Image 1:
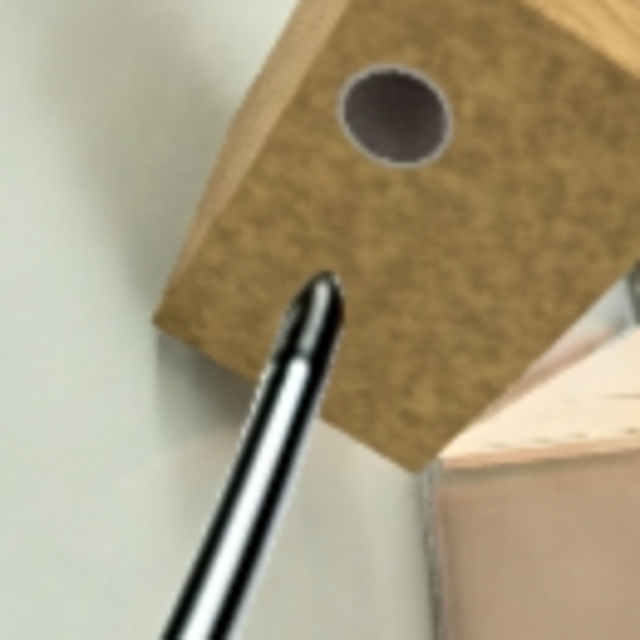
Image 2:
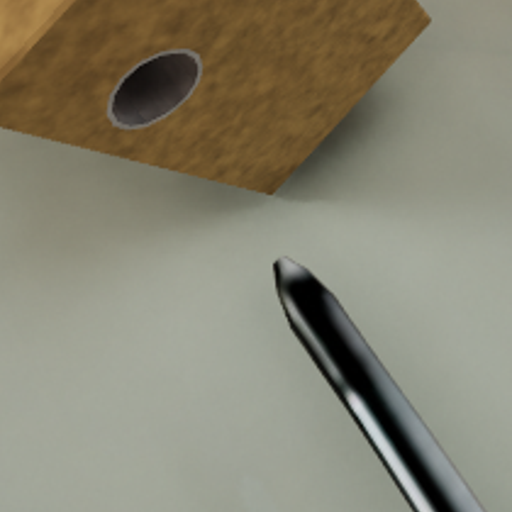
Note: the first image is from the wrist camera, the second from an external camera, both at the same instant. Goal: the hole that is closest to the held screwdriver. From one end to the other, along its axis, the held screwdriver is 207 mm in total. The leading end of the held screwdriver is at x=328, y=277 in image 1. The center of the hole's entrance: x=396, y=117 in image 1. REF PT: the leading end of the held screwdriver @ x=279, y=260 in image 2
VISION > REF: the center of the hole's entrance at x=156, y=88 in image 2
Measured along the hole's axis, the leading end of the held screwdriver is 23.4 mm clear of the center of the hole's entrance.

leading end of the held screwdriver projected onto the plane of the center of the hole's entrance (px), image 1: x=367, y=125
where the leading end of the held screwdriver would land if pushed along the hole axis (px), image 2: x=158, y=106
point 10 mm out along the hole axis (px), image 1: x=383, y=177
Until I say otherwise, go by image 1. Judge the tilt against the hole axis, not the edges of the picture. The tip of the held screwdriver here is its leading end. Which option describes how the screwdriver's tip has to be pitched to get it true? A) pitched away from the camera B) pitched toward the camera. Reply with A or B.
B
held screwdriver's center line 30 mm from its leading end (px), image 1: x=239, y=521
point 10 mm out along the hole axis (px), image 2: x=205, y=149
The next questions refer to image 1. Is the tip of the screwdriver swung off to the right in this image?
Yes.
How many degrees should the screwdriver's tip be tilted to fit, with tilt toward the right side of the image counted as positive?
-1.7°
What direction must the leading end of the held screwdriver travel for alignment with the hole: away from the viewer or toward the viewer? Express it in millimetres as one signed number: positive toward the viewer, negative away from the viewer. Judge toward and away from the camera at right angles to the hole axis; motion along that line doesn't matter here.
1.9
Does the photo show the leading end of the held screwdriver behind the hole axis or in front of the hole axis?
behind
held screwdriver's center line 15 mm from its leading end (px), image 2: x=366, y=396
